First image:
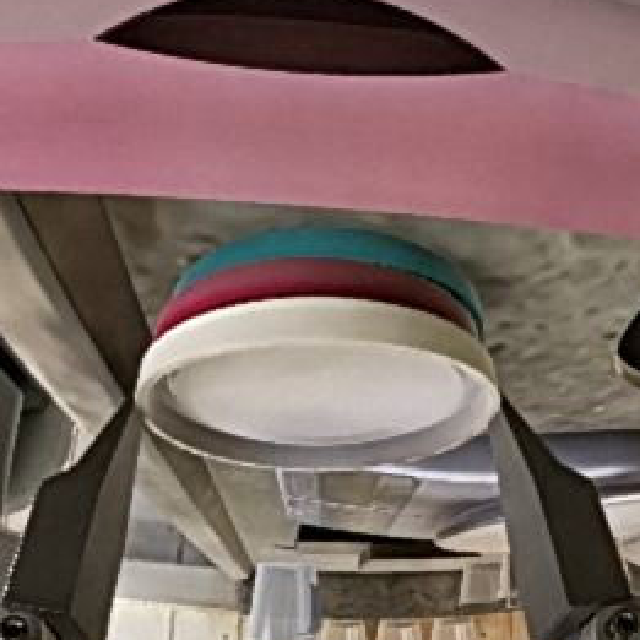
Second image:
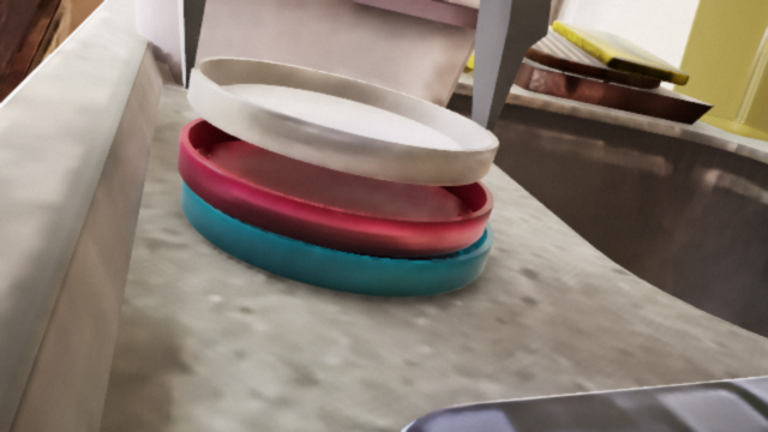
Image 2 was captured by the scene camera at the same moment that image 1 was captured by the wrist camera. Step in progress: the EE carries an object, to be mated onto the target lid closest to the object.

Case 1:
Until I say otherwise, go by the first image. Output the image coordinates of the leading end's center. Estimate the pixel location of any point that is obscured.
(317, 387)
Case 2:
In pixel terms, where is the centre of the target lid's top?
(316, 379)
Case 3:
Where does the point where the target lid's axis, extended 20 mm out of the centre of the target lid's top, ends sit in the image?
(313, 457)
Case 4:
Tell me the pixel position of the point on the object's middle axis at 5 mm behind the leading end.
(317, 408)
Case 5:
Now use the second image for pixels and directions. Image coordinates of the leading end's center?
(341, 132)
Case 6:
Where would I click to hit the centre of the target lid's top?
(341, 159)
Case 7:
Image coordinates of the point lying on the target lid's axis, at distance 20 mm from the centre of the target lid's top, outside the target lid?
(358, 84)
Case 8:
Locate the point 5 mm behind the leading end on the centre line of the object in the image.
(345, 114)
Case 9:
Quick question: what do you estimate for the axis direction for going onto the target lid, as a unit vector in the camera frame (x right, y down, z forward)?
[-0.23, 0.92, 0.31]
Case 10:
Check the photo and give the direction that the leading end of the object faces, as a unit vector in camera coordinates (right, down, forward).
[-0.25, 0.92, 0.30]
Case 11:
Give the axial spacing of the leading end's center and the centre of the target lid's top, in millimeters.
5.4
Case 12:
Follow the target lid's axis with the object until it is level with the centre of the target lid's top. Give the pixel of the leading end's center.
(336, 151)
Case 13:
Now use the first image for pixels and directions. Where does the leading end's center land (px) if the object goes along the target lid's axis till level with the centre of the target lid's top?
(318, 366)
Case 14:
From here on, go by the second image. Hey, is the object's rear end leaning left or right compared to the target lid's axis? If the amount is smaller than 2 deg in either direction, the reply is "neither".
neither
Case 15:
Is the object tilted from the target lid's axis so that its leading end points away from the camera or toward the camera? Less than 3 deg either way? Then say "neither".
neither
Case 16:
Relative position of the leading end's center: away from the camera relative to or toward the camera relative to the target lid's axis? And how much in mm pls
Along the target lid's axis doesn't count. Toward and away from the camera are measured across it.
7.4 mm away
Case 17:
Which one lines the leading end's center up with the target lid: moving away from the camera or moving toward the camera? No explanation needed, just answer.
Toward
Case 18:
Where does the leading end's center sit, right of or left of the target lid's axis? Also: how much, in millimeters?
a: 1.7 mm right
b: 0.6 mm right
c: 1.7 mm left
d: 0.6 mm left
c
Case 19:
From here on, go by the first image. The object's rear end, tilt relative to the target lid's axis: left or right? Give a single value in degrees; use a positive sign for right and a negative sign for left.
1
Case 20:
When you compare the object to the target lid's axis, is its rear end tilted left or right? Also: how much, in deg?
1 deg right
